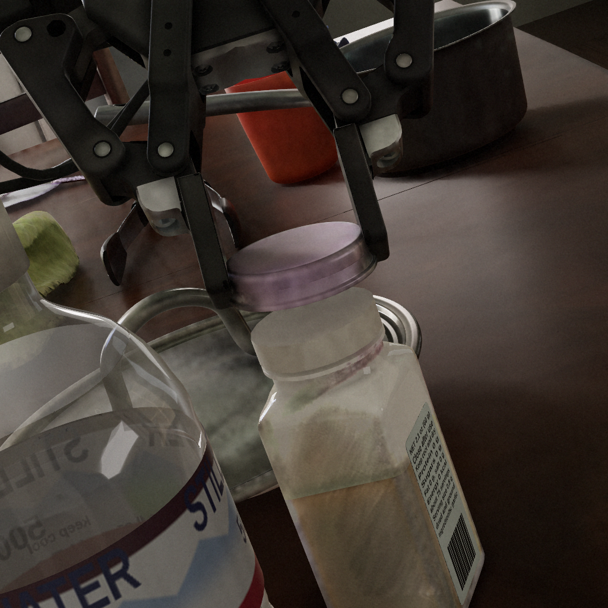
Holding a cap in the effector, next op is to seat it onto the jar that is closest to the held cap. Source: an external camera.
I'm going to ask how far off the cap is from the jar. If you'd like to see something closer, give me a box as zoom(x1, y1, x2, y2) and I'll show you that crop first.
zoom(150, 150, 440, 440)
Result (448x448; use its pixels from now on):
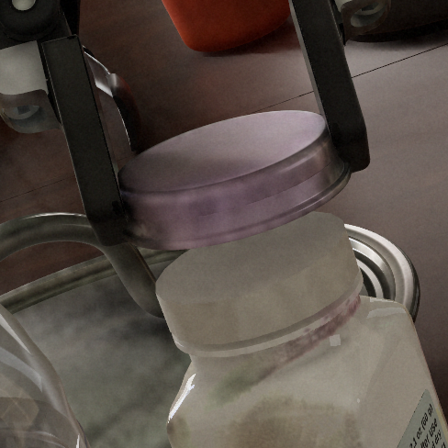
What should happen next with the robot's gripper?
Swing the cap's tail end 3 degrees left, pivoting on its lower end. Move the cap 1.2 mm left and 4.2 mm away from the camera. Then guide it straight on.
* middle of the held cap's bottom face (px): (237,203)
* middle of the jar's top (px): (249,255)
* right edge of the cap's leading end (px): (350,168)
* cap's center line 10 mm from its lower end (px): (222,154)
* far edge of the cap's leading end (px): (225,170)
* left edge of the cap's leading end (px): (123,237)
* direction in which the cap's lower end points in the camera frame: [0.27, 0.91, 0.32]
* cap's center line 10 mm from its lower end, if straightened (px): (219,155)
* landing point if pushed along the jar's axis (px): (257,260)
